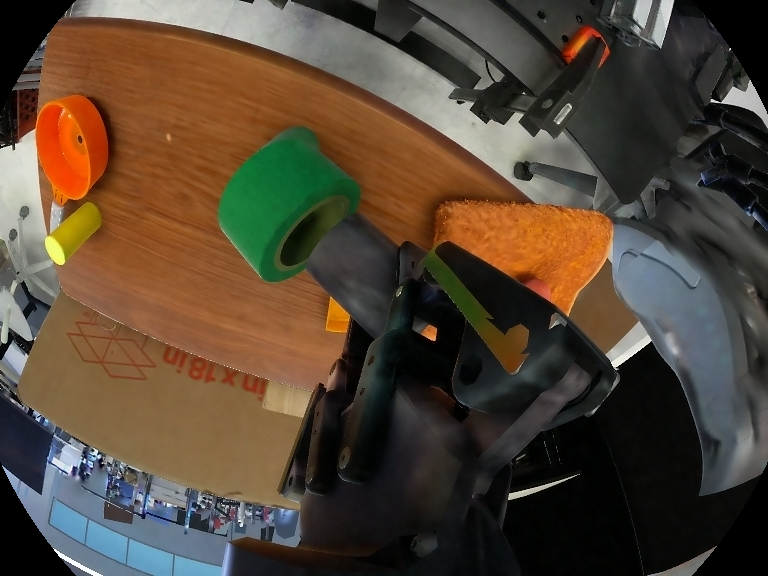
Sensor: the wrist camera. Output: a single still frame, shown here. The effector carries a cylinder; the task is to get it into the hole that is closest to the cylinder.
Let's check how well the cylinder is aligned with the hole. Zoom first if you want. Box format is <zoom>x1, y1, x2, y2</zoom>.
<zoom>250, 130, 460, 340</zoom>
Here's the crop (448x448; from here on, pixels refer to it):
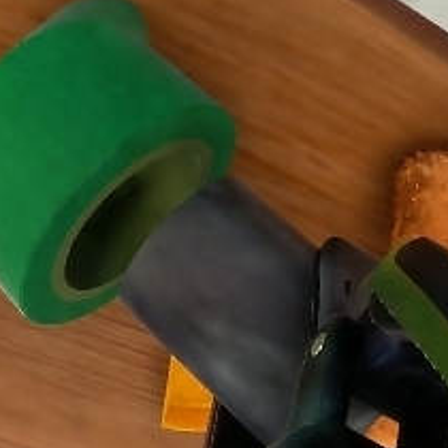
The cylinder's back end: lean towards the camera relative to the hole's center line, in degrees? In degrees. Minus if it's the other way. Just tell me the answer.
0
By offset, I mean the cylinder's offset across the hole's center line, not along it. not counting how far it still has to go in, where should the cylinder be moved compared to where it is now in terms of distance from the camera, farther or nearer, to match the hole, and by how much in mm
farther, 2.8 mm
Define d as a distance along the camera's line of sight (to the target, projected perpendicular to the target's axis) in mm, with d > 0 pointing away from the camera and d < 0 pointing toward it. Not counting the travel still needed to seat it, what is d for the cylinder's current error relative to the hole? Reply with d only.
-2.8
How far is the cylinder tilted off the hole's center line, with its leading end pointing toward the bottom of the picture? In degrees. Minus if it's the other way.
+1
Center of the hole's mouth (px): (135, 223)
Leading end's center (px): (182, 243)
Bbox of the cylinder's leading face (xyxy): [118, 176, 242, 307]
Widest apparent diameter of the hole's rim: 183 px
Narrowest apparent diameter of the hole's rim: 69 px
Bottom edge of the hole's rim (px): (73, 289)
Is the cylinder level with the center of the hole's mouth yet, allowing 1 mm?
No
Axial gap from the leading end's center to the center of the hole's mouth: 13.9 mm
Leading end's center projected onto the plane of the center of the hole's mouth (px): (145, 207)
